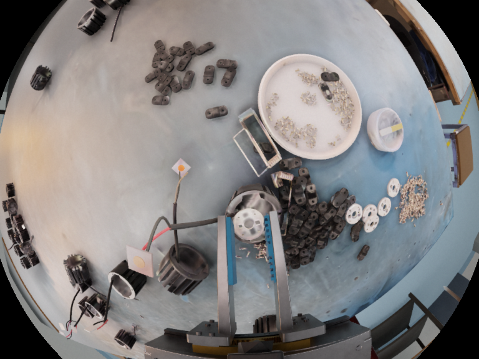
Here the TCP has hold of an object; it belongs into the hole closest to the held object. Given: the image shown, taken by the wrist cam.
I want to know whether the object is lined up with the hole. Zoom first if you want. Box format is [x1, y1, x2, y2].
[190, 150, 300, 260]
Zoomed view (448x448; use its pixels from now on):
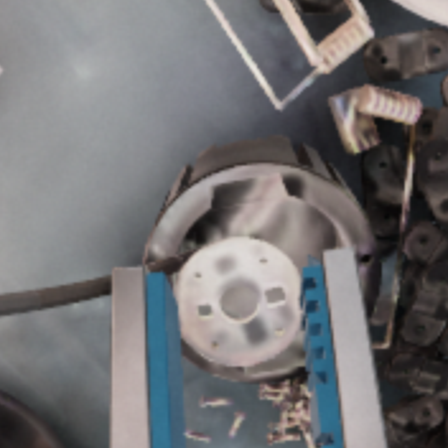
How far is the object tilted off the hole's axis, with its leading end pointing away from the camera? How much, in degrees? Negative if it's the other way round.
7
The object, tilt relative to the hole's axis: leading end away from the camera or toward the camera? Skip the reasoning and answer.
Away
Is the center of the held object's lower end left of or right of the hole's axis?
Left
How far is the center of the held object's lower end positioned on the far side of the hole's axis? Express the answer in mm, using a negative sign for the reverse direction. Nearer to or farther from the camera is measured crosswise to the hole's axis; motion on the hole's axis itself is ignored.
0
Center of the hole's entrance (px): (262,279)
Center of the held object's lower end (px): (238,301)
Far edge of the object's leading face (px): (240,362)
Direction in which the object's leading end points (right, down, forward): [0.05, -0.02, 1.00]
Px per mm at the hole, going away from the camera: 4.4
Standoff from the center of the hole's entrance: 11 mm
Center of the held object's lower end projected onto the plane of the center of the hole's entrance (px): (239,281)
